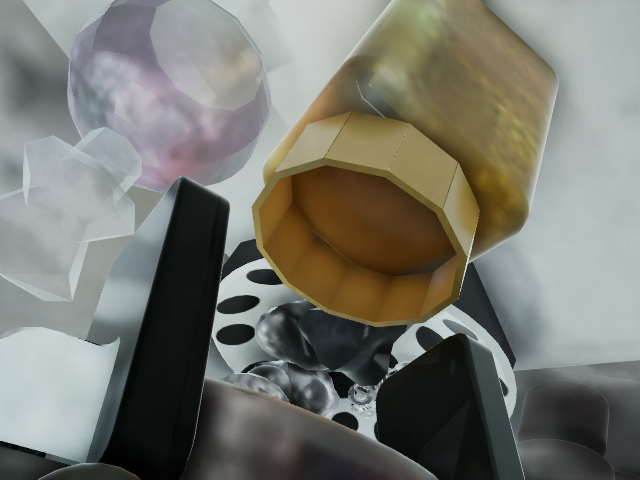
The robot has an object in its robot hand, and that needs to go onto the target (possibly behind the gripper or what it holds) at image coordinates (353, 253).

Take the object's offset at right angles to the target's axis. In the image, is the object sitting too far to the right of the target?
Yes
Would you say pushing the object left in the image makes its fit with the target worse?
No
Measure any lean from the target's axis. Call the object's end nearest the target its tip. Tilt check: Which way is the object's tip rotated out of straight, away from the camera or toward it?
The tip is rotated 16° toward the camera.
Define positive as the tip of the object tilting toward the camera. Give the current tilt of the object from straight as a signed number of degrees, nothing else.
16
